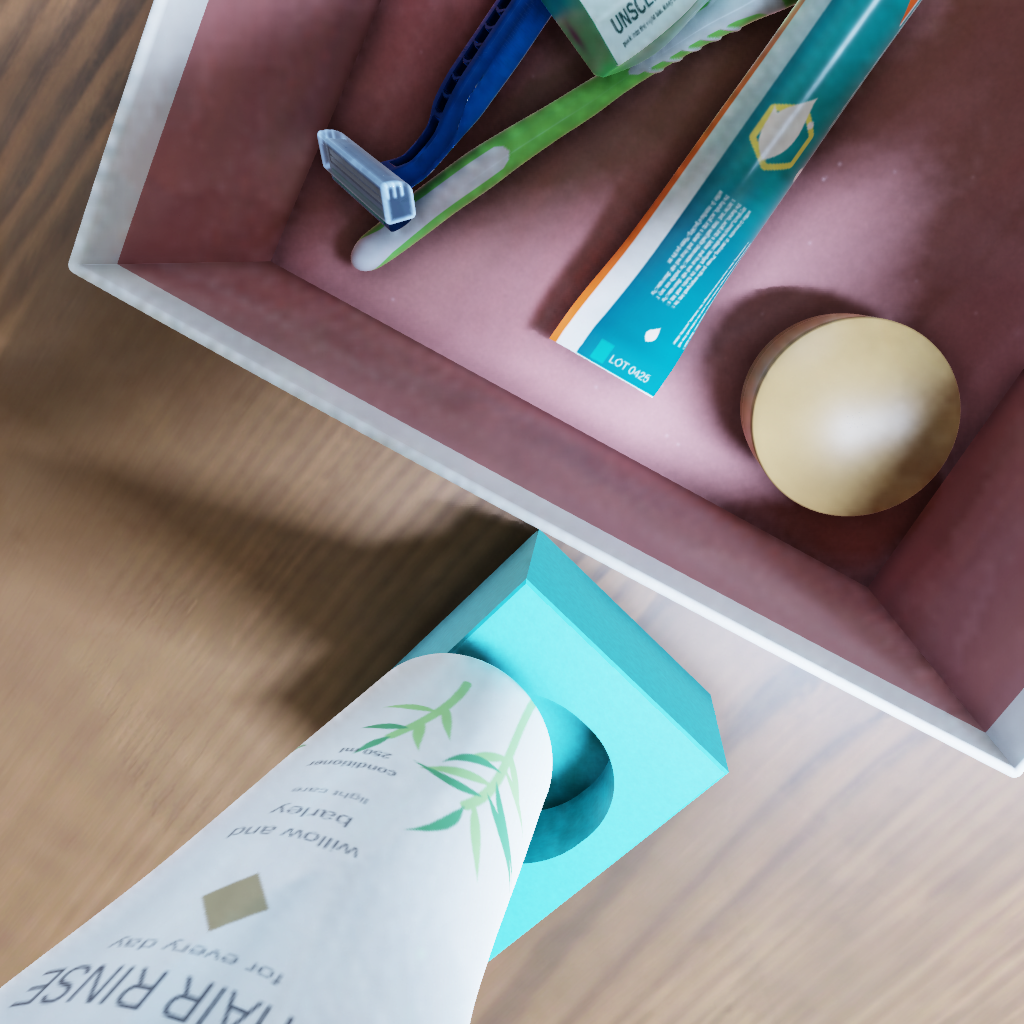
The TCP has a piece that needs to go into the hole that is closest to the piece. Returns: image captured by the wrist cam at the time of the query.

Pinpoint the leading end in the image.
(454, 748)
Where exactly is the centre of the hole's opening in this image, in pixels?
(510, 779)
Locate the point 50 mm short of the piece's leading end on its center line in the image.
(371, 855)
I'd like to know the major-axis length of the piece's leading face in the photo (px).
204 px
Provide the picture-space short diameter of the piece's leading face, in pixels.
179 px
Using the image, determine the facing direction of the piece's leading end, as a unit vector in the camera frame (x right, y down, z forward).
[0.25, -0.15, 0.96]
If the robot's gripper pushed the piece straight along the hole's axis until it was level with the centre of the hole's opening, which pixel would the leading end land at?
(461, 729)
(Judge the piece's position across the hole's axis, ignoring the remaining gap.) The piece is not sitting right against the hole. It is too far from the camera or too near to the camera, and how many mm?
Too near to the camera, by 10.5 mm.
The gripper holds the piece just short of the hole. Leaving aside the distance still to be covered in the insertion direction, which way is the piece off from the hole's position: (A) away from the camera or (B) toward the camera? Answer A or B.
B
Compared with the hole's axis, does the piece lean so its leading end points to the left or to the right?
Right
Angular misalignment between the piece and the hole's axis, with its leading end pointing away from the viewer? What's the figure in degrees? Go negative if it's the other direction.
5
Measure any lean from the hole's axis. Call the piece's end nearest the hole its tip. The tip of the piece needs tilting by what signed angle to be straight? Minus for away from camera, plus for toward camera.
+5°
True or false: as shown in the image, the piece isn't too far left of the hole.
False
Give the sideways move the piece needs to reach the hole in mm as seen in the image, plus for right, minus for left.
+15.0 mm
